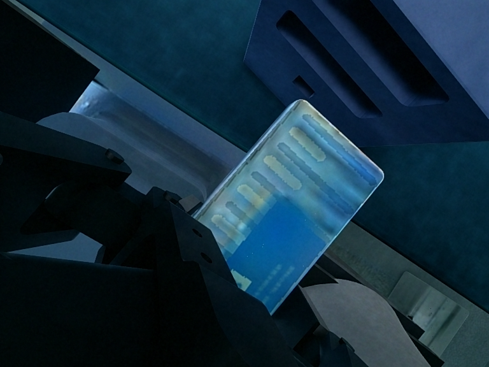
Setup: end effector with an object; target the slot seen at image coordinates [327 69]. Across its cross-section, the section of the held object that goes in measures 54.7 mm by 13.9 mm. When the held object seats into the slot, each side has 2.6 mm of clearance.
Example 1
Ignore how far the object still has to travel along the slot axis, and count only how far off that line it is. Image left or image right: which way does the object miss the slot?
Image right
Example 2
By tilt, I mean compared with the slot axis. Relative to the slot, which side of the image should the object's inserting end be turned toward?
Right
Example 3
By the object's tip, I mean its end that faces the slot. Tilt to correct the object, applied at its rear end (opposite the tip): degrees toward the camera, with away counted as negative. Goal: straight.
-3°
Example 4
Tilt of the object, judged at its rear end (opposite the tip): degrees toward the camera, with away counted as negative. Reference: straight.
3°
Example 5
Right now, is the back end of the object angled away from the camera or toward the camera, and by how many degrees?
Toward the camera, 3 degrees
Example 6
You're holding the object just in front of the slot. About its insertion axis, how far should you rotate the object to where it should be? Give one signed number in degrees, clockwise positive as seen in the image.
+6°
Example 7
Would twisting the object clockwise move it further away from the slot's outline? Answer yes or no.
No
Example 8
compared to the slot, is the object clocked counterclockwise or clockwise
counterclockwise
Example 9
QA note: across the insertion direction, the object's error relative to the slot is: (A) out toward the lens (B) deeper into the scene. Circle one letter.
B
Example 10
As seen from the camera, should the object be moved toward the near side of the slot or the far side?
near
